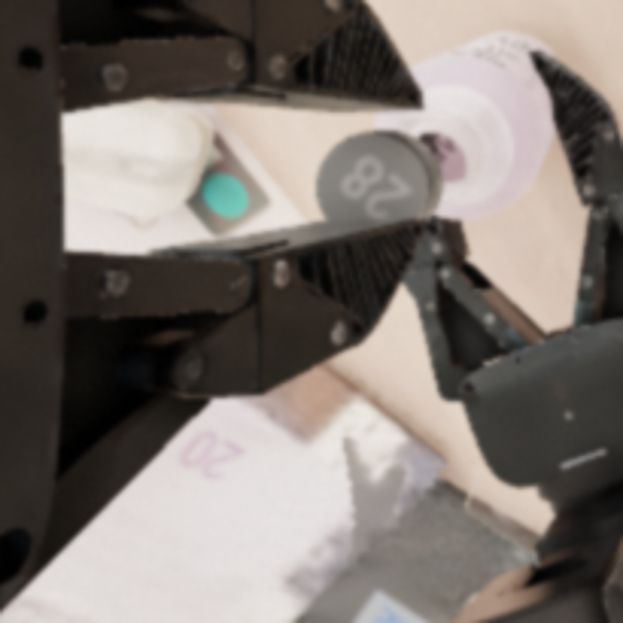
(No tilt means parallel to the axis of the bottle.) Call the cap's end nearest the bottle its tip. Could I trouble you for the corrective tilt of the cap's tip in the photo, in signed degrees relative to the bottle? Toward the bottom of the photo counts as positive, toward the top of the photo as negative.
-14°
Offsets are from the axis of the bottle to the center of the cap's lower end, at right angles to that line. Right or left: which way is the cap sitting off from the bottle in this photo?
left
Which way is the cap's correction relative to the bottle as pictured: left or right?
Right
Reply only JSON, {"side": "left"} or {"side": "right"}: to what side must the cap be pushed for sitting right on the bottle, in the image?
{"side": "right"}
